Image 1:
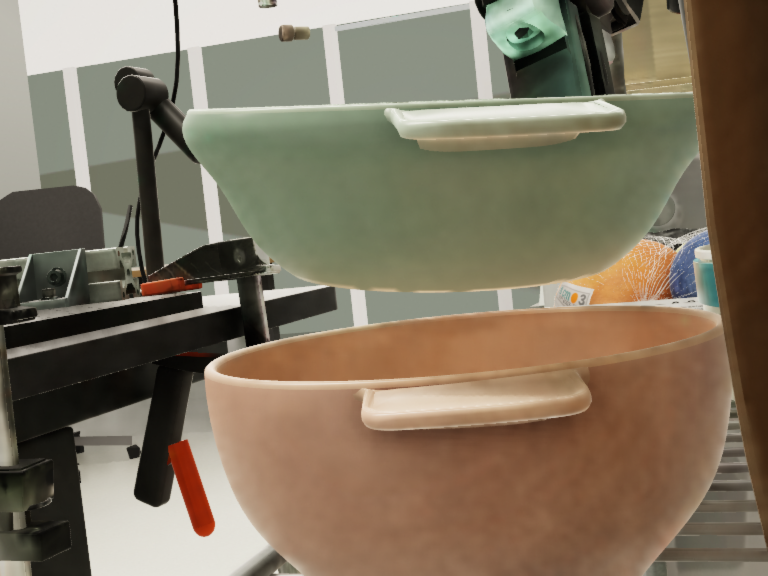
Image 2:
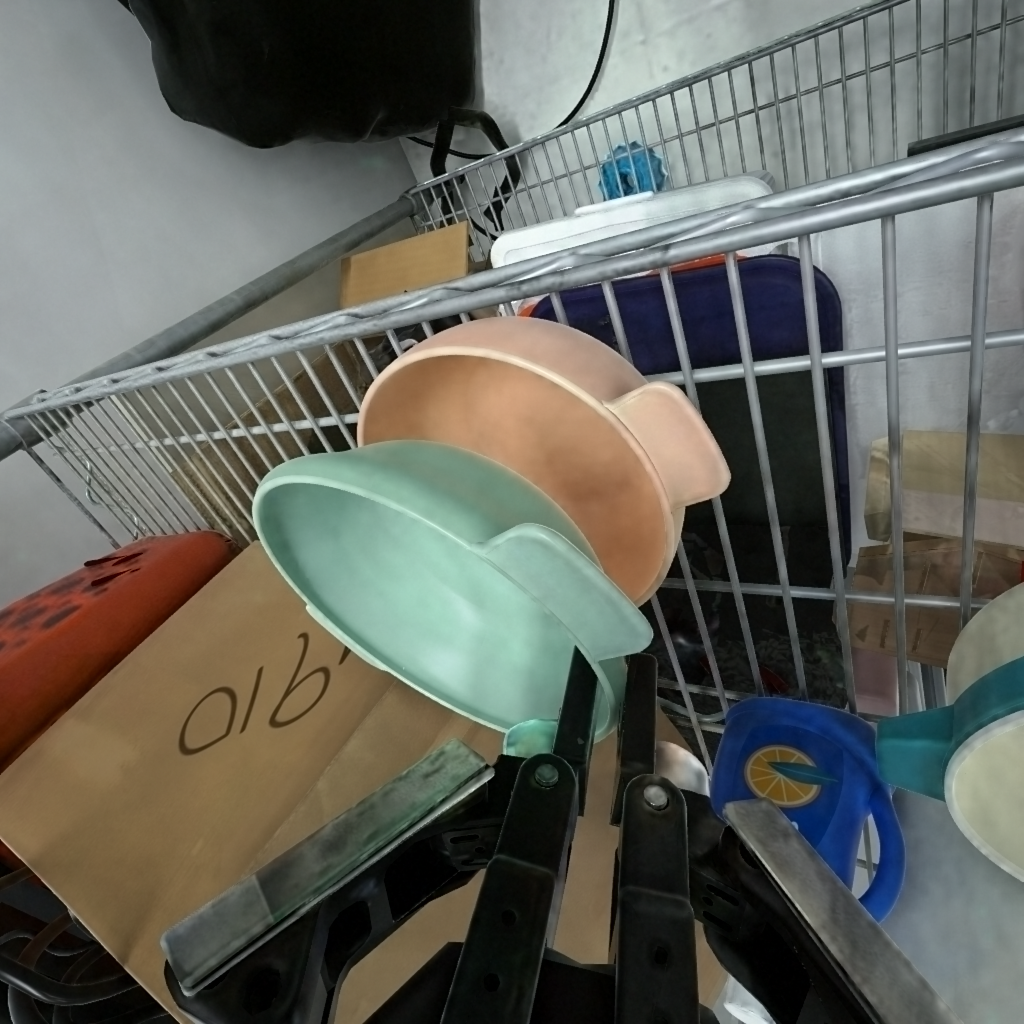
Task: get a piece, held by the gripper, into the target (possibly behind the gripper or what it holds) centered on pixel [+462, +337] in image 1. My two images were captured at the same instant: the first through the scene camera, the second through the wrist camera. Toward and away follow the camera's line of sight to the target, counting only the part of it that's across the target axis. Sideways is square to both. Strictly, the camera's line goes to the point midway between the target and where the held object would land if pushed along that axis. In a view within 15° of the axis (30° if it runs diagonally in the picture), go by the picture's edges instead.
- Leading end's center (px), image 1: [449, 263]
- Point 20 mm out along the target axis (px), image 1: [453, 252]
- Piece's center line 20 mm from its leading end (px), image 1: [447, 179]
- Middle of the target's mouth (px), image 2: [501, 507]
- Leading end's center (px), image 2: [487, 535]
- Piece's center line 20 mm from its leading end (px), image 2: [454, 582]
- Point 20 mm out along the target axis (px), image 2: [473, 546]
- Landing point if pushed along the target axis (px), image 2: [510, 501]
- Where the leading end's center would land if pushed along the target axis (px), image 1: [456, 335]

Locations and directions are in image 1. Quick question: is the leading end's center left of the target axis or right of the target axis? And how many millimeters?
1.3 mm left

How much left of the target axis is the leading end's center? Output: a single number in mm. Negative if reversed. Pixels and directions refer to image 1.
1.3

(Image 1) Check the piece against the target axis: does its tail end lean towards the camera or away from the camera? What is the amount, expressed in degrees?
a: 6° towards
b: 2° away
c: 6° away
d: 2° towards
a

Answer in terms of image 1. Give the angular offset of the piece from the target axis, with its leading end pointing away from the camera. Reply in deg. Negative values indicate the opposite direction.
6

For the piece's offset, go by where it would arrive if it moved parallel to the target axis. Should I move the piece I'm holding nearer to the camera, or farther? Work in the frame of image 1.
I should move it nearer.

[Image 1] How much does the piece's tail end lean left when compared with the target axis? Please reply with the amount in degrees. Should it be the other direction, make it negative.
-4

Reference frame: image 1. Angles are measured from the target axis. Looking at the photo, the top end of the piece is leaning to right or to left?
right
